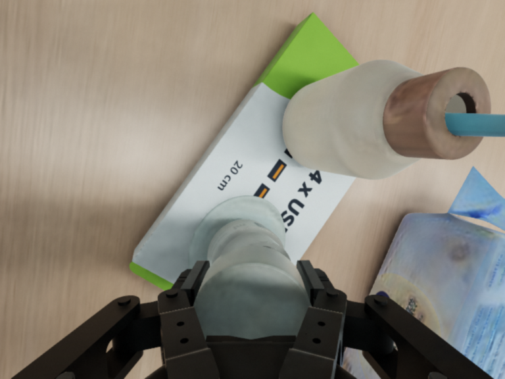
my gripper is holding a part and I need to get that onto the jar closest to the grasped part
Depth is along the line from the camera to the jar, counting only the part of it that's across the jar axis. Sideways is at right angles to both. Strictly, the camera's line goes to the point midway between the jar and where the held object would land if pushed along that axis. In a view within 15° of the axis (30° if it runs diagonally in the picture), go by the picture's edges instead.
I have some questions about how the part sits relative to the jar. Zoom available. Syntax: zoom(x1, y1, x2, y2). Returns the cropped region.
zoom(120, 169, 330, 379)
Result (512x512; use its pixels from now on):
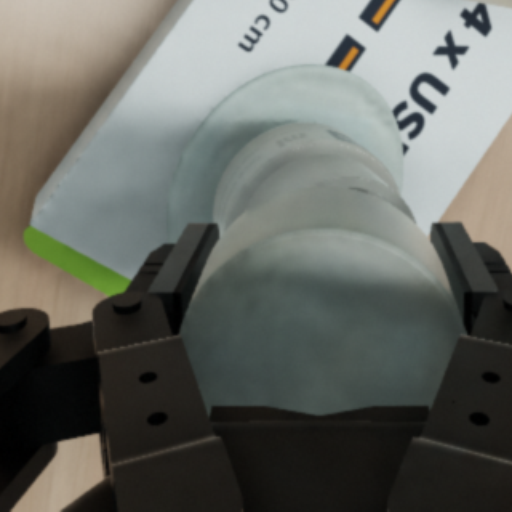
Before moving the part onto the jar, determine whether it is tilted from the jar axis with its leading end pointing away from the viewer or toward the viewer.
Away
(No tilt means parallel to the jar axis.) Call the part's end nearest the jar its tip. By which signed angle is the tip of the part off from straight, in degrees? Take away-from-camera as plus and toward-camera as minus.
+11°
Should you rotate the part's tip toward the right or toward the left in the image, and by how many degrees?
Toward the left, 15°
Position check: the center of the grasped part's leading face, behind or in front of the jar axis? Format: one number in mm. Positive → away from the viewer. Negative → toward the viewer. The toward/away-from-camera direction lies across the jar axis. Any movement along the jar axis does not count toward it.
-8
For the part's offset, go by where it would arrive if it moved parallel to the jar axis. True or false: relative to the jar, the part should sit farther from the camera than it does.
True
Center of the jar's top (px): (340, 261)
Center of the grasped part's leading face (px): (323, 307)
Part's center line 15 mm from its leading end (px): (323, 347)
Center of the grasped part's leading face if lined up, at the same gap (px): (375, 308)
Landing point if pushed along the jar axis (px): (294, 259)
